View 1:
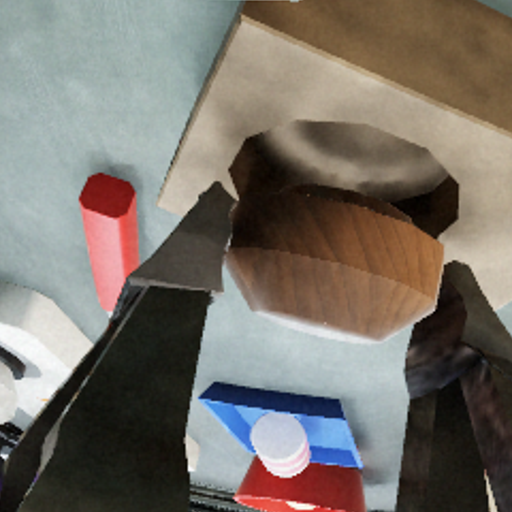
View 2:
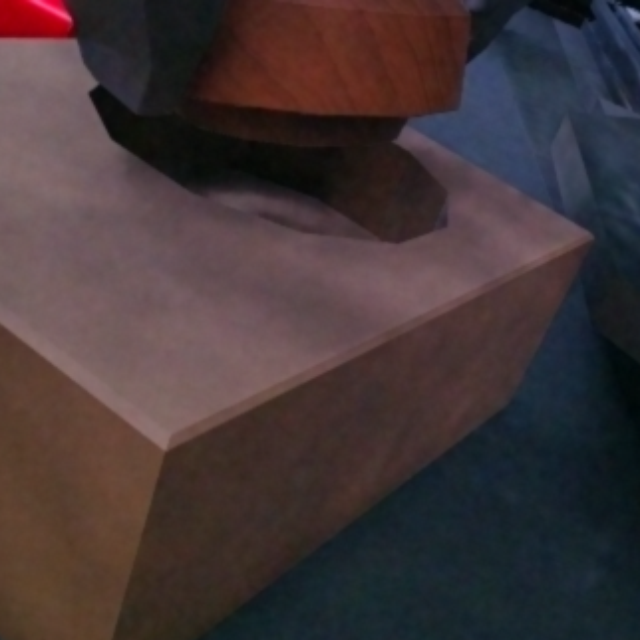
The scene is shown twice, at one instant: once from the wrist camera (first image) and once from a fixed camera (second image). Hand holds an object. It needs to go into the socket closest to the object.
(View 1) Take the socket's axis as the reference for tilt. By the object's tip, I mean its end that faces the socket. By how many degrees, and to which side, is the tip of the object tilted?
4° to the right
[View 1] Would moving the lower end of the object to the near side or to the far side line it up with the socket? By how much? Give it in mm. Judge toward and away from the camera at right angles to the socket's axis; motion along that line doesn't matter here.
far side, 0.4 mm
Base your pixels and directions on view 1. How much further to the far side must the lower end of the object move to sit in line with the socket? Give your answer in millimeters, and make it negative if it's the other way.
+0.4
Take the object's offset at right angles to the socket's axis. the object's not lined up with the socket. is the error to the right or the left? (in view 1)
to the right
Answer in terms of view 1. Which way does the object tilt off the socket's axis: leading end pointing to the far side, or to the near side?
near side
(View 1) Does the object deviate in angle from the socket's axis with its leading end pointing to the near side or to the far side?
near side
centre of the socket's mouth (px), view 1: (343, 196)
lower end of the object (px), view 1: (345, 211)
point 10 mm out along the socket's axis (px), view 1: (336, 237)
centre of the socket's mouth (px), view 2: (281, 146)
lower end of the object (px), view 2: (290, 122)
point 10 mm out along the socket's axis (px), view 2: (303, 75)
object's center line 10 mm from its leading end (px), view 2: (294, 42)
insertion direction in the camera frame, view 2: [-0.36, 0.78, 0.51]
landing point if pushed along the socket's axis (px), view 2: (282, 149)
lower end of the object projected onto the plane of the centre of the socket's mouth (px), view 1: (347, 196)
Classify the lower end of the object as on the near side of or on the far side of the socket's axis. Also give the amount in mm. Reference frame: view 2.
near side, 0.9 mm
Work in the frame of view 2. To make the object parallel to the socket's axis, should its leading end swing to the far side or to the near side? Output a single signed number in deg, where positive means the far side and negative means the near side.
+8
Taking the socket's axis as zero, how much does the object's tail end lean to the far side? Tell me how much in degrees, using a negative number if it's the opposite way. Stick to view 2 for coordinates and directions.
+8
